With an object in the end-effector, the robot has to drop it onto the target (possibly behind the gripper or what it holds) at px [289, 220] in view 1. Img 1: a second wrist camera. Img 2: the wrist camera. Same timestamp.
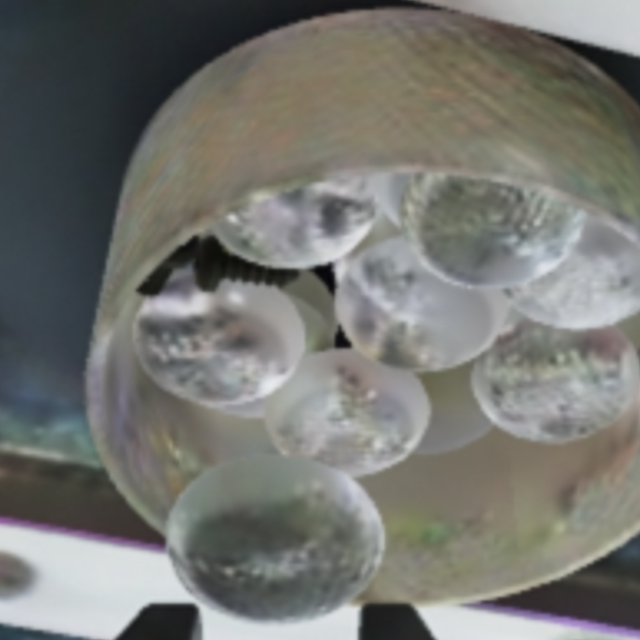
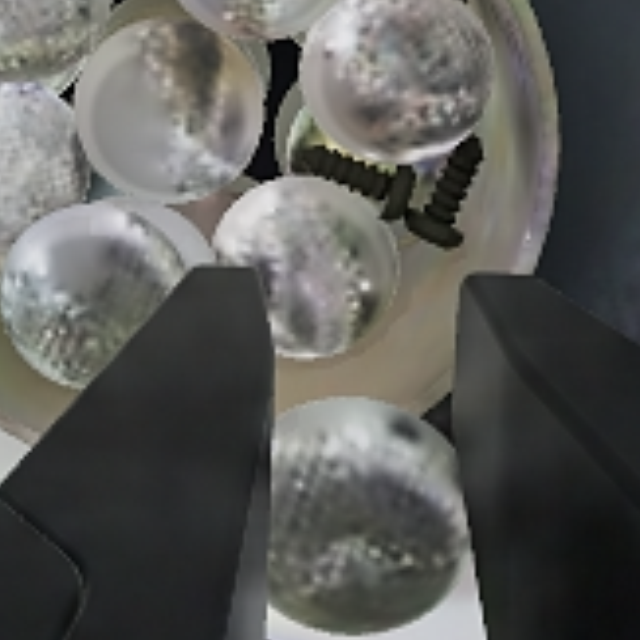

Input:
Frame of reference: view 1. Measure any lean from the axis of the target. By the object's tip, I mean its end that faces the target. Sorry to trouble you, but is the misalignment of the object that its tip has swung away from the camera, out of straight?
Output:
Yes
